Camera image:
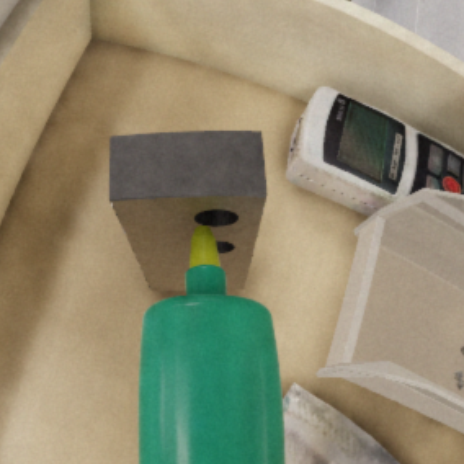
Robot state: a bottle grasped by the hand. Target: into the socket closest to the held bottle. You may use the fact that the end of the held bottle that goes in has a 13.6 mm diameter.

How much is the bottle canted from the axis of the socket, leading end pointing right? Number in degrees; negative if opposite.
-1.6
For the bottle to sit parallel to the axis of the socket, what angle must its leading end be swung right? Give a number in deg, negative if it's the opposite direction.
1.6
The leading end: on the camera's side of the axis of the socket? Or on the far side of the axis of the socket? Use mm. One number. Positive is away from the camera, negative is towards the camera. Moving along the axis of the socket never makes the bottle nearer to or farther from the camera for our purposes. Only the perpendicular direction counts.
2.2
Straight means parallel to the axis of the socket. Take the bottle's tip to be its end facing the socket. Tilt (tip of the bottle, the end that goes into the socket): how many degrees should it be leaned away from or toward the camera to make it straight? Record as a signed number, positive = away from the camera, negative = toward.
-5.1°
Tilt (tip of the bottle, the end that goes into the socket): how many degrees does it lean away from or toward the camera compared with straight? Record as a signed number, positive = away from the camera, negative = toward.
5.1°
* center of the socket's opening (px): (216, 218)
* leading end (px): (202, 228)
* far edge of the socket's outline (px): (216, 226)
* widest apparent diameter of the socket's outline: 45 px
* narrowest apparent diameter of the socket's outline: 17 px
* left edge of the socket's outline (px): (194, 218)
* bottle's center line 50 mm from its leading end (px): (209, 367)
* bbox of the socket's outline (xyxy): [194, 209, 238, 226]
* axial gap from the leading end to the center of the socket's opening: 2.8 mm
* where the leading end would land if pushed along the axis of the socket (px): (202, 221)
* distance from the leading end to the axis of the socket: 5.3 mm
